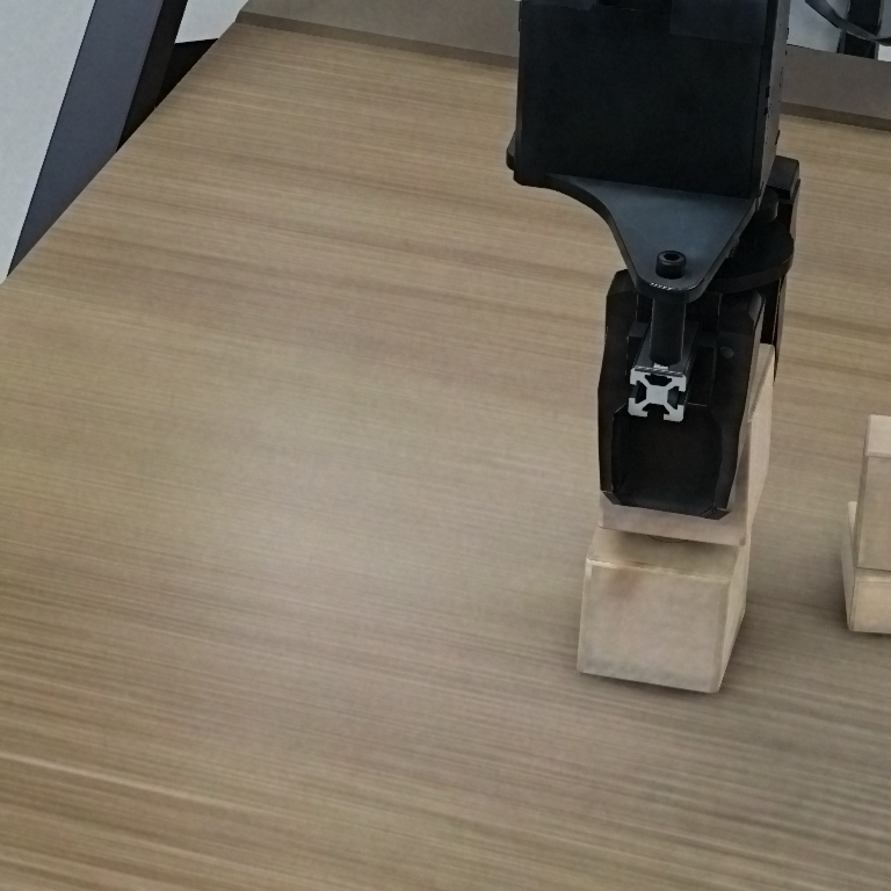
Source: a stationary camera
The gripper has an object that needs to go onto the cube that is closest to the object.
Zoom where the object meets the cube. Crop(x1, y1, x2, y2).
crop(500, 330, 850, 680)
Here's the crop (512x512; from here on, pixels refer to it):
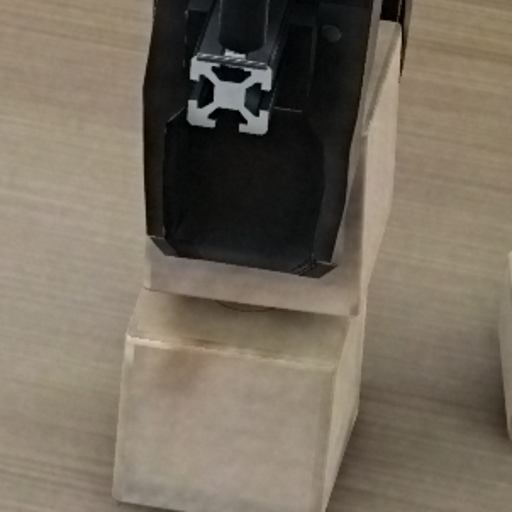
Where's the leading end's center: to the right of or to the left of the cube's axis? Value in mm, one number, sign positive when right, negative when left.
2.2
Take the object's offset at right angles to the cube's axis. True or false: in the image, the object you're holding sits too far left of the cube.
False
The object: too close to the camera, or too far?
Too far
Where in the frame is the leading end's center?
(269, 246)
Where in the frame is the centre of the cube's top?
(249, 287)
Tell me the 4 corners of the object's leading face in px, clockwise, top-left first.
(180, 173), (392, 203), (361, 323), (141, 291)
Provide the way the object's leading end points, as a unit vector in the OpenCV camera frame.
[-0.02, 0.85, 0.53]
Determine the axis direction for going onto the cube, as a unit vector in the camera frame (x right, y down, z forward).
[-0.03, 0.84, 0.55]
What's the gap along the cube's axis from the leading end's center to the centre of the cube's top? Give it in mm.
5.7 mm
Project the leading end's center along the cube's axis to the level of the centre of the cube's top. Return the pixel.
(266, 281)
